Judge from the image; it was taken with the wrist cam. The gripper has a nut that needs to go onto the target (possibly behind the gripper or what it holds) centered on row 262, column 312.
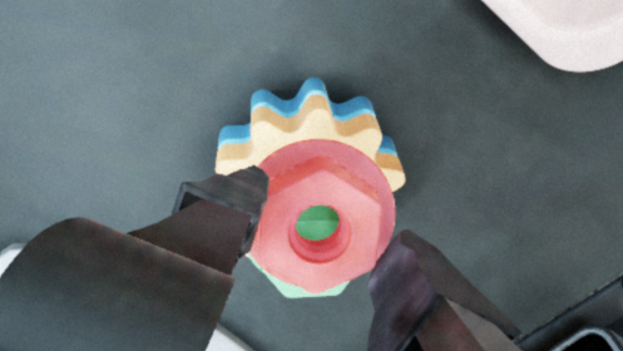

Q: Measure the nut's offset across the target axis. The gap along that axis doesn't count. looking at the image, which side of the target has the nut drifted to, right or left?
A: right

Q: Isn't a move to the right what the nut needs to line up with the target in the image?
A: No

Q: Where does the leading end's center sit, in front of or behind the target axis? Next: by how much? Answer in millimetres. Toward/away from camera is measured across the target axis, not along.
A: 18 mm in front

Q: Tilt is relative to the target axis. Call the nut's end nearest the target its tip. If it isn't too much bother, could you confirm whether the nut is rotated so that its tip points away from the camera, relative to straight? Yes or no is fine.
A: Yes
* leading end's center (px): (316, 214)
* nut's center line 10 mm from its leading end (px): (318, 230)
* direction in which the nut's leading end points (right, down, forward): [0.02, -0.34, 0.94]
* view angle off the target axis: 40°
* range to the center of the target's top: 15.6 cm
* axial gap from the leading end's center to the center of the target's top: 6 mm
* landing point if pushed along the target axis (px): (314, 200)
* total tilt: 16°
